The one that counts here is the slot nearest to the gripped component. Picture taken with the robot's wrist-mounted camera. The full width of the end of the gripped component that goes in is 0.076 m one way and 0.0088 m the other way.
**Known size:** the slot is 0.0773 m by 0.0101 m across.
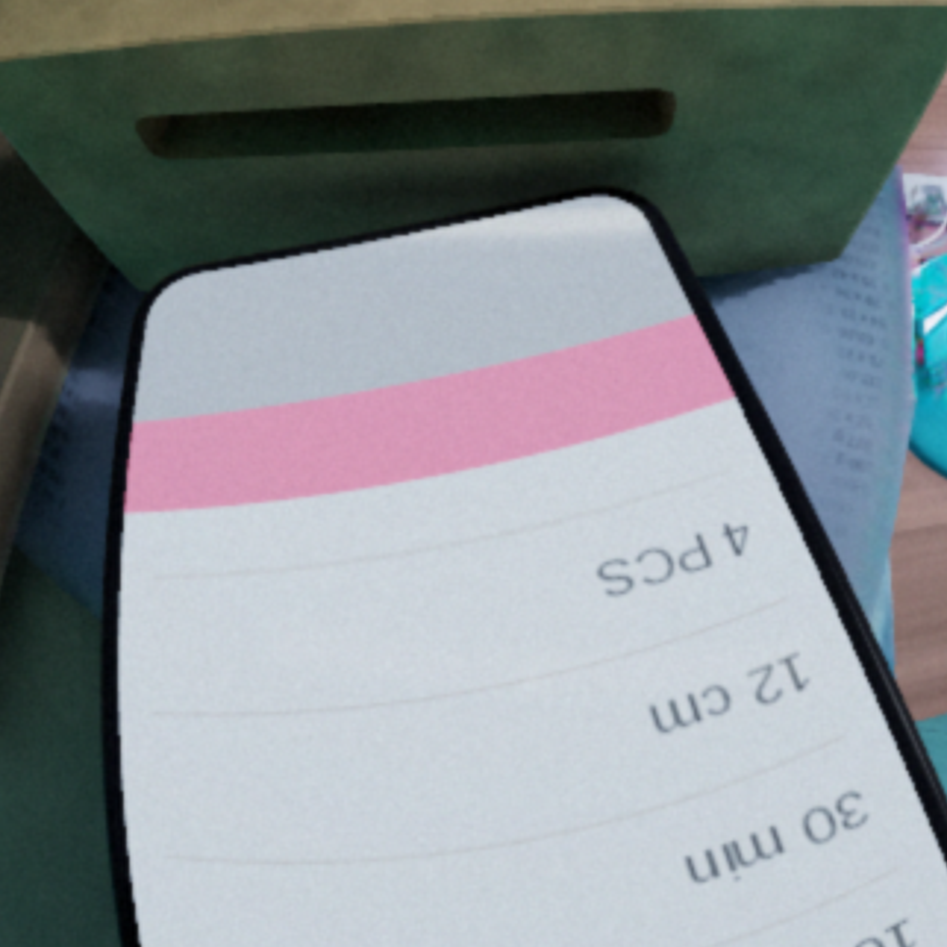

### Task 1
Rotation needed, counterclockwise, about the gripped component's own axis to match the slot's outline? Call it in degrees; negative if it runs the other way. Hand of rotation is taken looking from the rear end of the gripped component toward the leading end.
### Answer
0
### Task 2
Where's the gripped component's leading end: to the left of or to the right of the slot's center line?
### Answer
right
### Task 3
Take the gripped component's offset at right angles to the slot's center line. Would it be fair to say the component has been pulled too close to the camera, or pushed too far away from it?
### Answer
pushed
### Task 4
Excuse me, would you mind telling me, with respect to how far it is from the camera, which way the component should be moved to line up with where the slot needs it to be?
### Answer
Nearer the camera
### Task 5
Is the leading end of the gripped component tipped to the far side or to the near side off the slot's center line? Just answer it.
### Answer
far side
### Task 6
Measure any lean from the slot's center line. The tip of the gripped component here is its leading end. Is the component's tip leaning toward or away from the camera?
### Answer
It's leaning away from the camera.
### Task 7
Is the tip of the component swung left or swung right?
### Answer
It's swung left.
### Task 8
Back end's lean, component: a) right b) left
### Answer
a
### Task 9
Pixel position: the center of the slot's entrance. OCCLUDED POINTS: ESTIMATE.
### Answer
[389, 127]
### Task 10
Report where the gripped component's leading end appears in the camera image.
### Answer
[391, 242]
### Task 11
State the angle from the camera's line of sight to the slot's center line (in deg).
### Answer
51
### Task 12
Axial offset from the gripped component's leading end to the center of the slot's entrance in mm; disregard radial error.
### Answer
9.5 mm
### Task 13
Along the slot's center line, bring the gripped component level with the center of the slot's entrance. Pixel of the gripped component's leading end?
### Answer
[396, 187]
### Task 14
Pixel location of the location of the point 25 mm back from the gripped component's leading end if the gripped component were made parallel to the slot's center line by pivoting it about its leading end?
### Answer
[380, 409]
